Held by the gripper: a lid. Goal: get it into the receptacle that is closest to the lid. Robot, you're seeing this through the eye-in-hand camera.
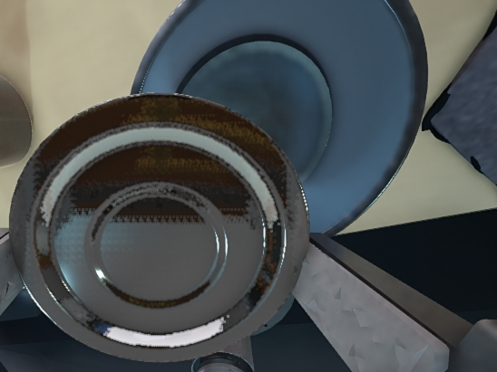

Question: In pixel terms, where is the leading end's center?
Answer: (156, 251)
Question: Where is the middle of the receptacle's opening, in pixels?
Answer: (253, 143)
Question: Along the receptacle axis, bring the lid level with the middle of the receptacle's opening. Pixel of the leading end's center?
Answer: (166, 232)
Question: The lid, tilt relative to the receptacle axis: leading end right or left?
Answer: Left
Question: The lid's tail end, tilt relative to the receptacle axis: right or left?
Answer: Right
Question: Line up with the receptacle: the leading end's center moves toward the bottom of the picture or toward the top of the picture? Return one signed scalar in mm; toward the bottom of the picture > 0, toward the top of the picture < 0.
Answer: -27.2
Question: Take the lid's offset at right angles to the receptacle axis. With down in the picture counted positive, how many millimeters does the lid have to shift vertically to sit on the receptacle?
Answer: -27.2 mm
